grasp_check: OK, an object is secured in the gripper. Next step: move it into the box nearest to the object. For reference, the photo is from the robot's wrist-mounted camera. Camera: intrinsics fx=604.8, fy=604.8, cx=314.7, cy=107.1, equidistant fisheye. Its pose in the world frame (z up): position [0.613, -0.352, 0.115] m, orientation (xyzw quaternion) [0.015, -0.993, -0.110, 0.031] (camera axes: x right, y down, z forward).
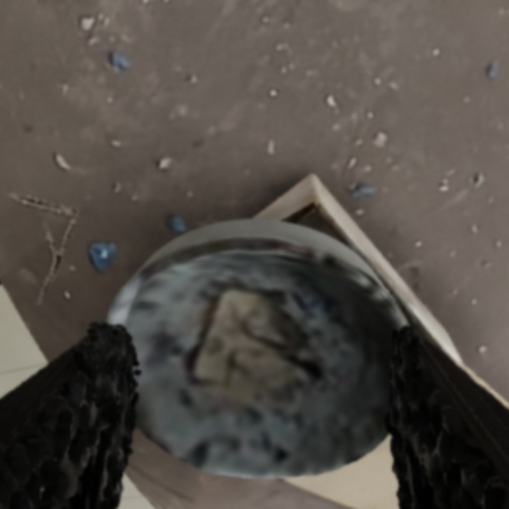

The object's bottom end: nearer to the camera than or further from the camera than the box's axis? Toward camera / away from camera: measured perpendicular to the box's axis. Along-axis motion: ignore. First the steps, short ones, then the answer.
Leading end at (258, 337), box at (298, 364)
Gap along the axis ≈ 11.2 mm
Pushed straight in, it lands at (260, 306)
Its miss has a component of 58.3 px nearer to the camera
Scale that way ≈ 3.99 px/mm
Offset = 58.3 / 3.99 = 14.6 mm
Answer: Nearer
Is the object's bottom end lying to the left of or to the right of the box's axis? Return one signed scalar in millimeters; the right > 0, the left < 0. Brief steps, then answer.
Leading end at (258, 337), box at (298, 364)
Gap along the axis ≈ 11.2 mm
Pushed straight in, it lands at (260, 306)
Its miss has a component of 37.6 px to the left
Scale that way ≈ 4.95 px/mm
Offset = 37.6 / 4.95 = 7.6 mm
Answer: -7.6
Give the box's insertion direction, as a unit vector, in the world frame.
[0.00, 0.00, -1.00]
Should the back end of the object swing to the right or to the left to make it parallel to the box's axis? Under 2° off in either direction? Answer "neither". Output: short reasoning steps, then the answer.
Leading end at (258, 337)
10 mm back along its center line: (257, 369)
If it were straight, that would be at (257, 370)
The difference has a component of 0.2 px to the left
At about 6.01 px/mm, that's 0.2 / 6.01 = 0.0 mm
Its back end leans asin(0.0 / 10) = 0° that way
Answer: neither
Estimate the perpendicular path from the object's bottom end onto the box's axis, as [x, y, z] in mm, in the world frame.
[-7.9, 14.4, 0.0]
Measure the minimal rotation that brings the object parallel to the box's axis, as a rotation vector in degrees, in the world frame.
[-1, 0, 0]
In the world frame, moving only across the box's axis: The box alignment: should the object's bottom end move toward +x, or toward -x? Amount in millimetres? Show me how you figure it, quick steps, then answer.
Move to the right ≈ 7.6 mm, along [-1.00, -0.02, 0.00]
Move further from the camera ≈ 14.6 mm, along [-0.02, 1.00, 0.00]
x: 7.6 × -1.0 + 14.6 × -0.02 = -7.9 mm
Answer: -x, 7.9 mm
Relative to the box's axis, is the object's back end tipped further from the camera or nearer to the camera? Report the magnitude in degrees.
Nearer, 1°
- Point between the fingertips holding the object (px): (260, 358)
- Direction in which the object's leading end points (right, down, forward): [-0.05, -0.20, 0.98]
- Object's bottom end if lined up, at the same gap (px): (300, 398)
